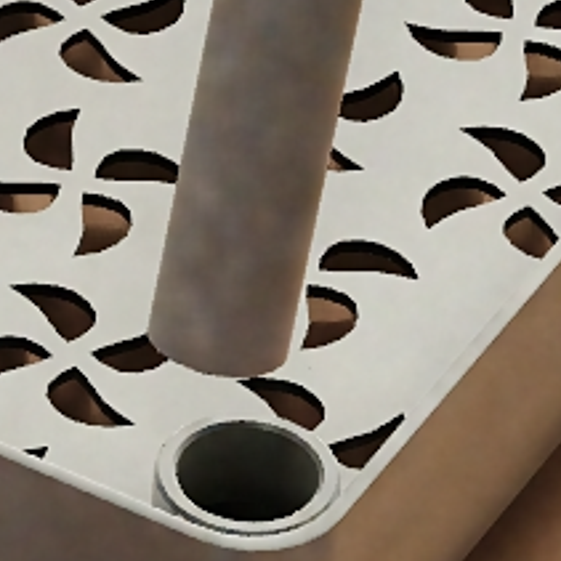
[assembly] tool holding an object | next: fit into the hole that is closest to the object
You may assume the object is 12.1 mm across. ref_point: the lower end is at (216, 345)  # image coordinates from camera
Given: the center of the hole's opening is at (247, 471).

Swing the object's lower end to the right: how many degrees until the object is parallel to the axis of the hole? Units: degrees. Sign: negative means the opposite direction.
6

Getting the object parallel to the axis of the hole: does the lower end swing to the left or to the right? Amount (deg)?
6° right

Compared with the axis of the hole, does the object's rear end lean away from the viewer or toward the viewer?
away

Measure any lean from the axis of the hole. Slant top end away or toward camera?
toward

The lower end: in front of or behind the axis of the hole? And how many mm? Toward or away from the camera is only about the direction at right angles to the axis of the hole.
0.3 mm behind

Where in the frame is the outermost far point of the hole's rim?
(251, 423)

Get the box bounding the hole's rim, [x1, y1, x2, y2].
[175, 423, 320, 519]

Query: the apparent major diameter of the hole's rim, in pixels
145

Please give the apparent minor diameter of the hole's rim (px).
94

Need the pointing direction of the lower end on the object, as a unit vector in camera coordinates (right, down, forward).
[-0.16, 0.87, 0.47]

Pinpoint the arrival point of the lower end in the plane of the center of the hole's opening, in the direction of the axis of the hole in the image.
(206, 465)

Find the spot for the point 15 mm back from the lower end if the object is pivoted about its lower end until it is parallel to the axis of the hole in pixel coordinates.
(228, 208)

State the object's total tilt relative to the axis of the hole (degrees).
15
